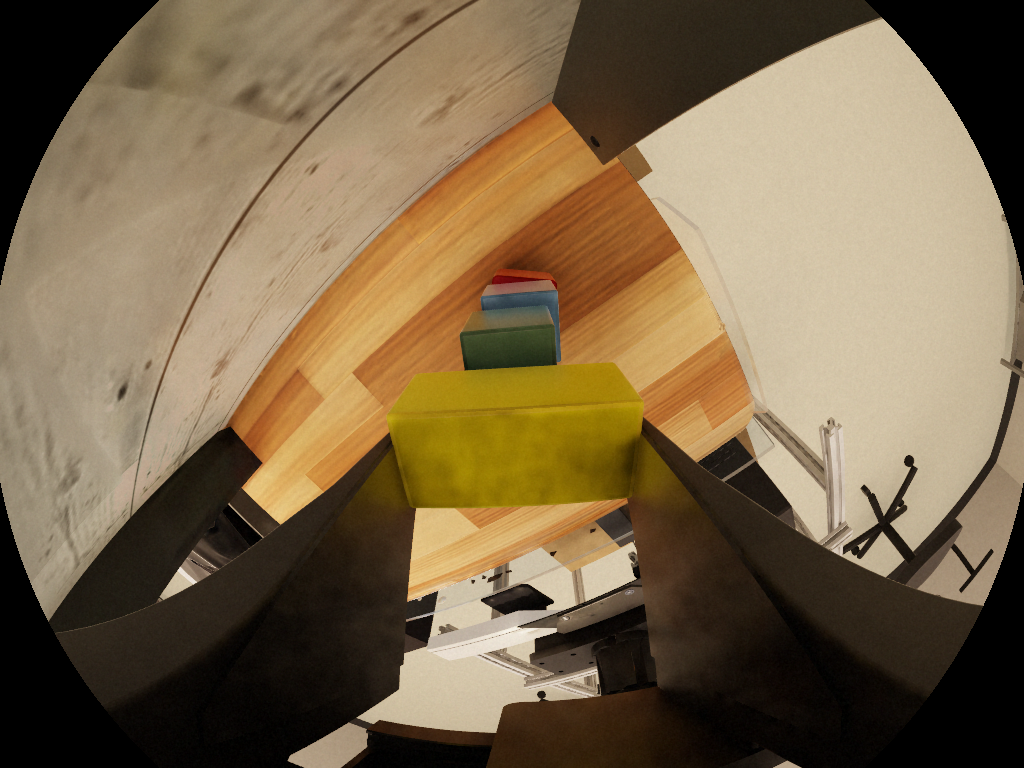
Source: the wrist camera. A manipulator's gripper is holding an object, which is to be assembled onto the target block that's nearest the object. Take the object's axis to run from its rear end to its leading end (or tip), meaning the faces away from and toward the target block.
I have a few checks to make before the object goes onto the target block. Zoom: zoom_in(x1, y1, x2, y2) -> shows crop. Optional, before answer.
zoom_in(390, 260, 680, 550)
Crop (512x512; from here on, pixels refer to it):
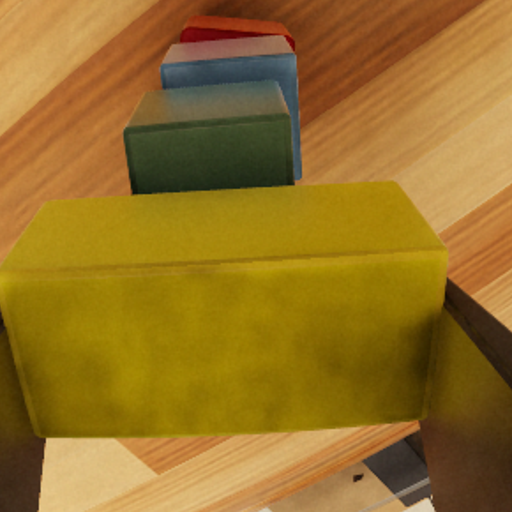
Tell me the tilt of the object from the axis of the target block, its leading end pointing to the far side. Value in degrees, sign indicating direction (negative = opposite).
2.5
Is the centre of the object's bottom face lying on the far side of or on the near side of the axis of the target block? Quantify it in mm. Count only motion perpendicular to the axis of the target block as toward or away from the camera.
far side, 9 mm
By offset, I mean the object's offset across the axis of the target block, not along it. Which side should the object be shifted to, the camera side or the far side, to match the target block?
The camera side, 9 mm.
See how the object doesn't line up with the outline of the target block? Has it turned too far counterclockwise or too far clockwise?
clockwise
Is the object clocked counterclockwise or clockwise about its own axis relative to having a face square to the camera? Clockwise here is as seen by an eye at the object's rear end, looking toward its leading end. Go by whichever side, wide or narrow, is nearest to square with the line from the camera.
counterclockwise
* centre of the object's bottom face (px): (224, 266)
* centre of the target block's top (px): (213, 200)
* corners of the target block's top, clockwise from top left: (121, 130), (290, 114), (298, 265), (145, 277)
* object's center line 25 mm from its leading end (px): (224, 345)
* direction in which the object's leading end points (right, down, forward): [0.01, -0.38, 0.93]
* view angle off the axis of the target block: 22.9°
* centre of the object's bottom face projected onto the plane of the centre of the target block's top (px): (224, 247)
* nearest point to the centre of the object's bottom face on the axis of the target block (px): (212, 216)
